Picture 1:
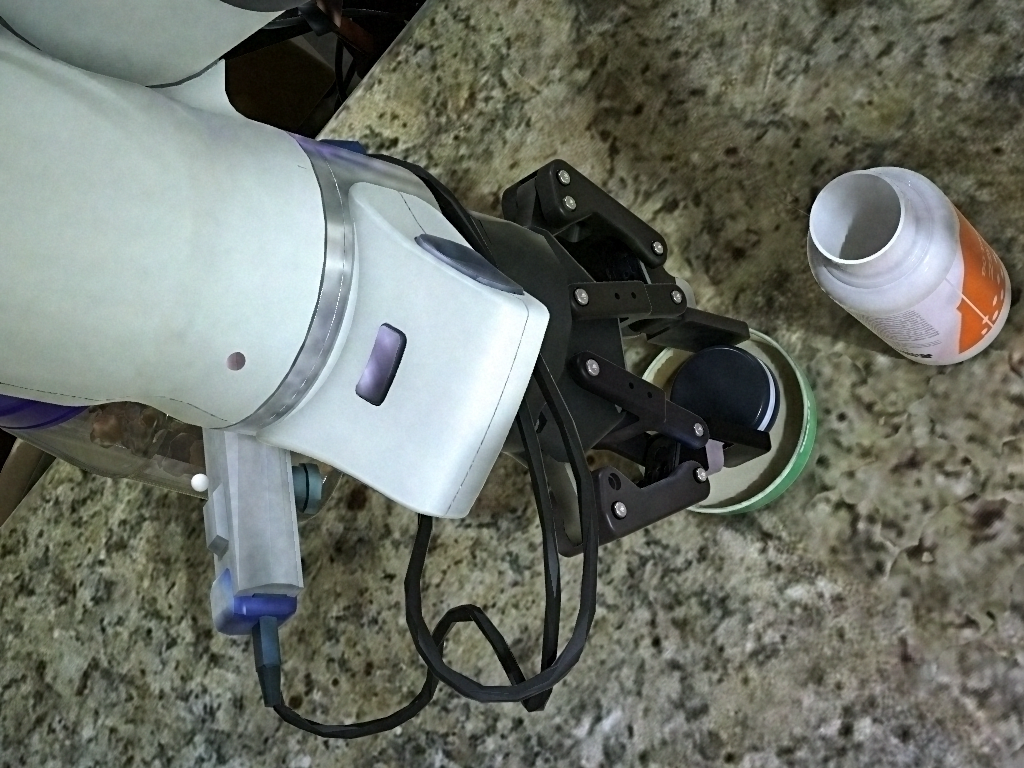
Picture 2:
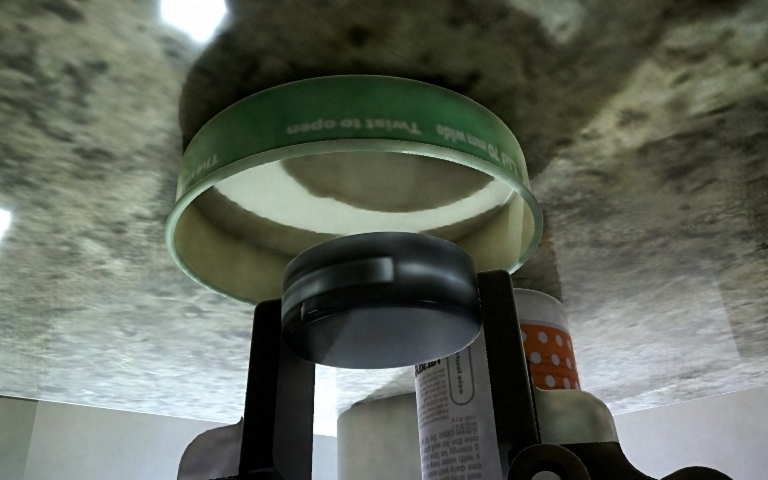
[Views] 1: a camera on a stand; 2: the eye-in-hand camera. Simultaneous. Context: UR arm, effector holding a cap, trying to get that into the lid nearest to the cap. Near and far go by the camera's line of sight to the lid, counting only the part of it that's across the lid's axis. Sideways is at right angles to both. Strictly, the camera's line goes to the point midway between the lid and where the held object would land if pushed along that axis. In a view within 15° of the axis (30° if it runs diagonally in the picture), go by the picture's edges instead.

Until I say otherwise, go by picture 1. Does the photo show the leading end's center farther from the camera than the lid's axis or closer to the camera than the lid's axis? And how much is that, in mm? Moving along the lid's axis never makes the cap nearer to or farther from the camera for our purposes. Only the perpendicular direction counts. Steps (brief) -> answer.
Picture 1: leading end at (731, 403), lid at (715, 417)
Picture 2: leading end at (378, 276), lid at (357, 253)
Let g be the gap along the axis, d the offset away from picture 1's camera, and s the offset downward in picture 1
s ≈ -7.5 mm
In picture 1 it looks -2.8 mm out along the axis: 0.44 g + 0.9 d + 0.01 s = -2.8
In picture 2 it looks 5.1 mm out along the axis: 0.9 g - 0.38 d - 0.22 s = 5.1
Solving: g = 2.1 mm, d = -4.1 mm
Answer: closer, 4.1 mm
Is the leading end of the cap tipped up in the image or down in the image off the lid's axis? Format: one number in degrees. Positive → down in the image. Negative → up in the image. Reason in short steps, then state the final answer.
Leading end at (731, 403)
10 mm back along its center line: (720, 397)
If it were straight, that would be at (721, 398)
The difference has a component of 0.0 px down in the image
At about 2.66 px/mm, that's 0.0 / 2.66 = 0.0 mm
Its tail end leans asin(0.0 / 10) = 0° that way
Answer: 0
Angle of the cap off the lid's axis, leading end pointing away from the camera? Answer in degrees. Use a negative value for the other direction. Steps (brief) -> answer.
If it were straight, the cap would be seen about 26° from end-on
It's seen about 27° from end-on
Its tail end leans 27 - 26 = 1° farther from the camera, so its leading end points closer to the camera
Answer: -1
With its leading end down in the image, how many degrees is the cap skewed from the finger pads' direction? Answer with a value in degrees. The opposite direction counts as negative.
0
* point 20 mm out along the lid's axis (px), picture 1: (694, 406)
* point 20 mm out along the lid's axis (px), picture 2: (360, 349)
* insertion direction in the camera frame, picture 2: [-0.05, -0.89, 0.45]
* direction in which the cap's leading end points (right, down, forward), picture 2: [-0.06, -0.88, 0.47]
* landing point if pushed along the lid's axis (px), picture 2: (378, 267)
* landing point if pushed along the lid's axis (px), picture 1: (733, 405)
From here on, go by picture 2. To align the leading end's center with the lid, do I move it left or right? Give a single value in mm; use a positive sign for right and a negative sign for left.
-4.3
